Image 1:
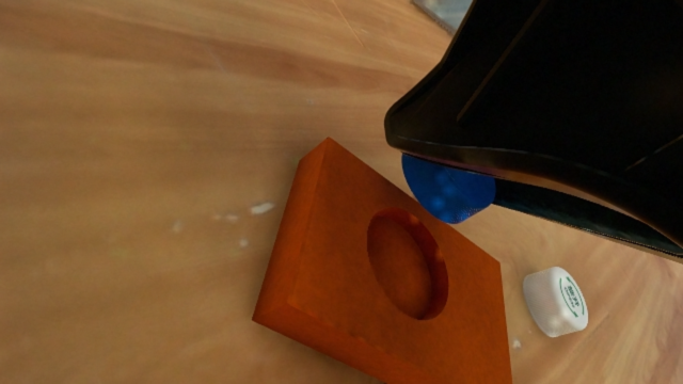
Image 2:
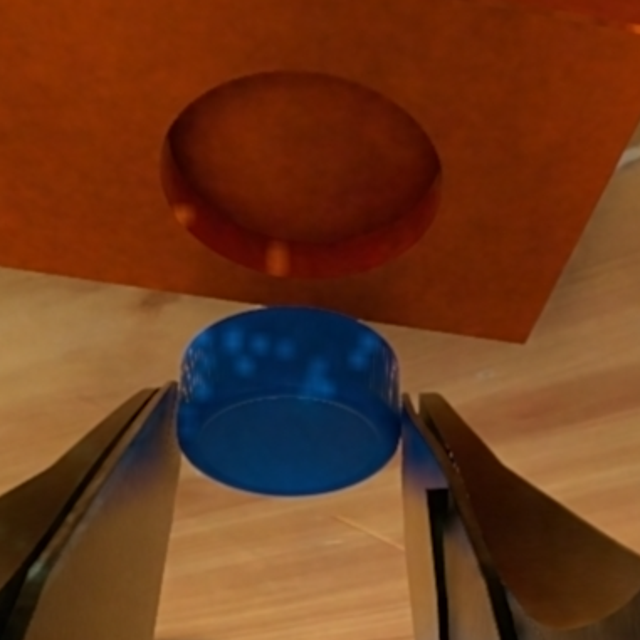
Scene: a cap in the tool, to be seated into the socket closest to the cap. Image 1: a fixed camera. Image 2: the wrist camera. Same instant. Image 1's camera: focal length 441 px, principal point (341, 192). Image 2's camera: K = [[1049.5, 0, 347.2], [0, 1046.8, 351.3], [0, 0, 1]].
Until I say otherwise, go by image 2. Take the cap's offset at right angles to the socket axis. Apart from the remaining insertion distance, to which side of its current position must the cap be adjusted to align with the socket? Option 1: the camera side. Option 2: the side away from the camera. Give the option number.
1
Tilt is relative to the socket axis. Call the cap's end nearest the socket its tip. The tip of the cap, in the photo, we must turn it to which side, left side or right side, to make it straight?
right
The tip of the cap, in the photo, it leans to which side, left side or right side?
left
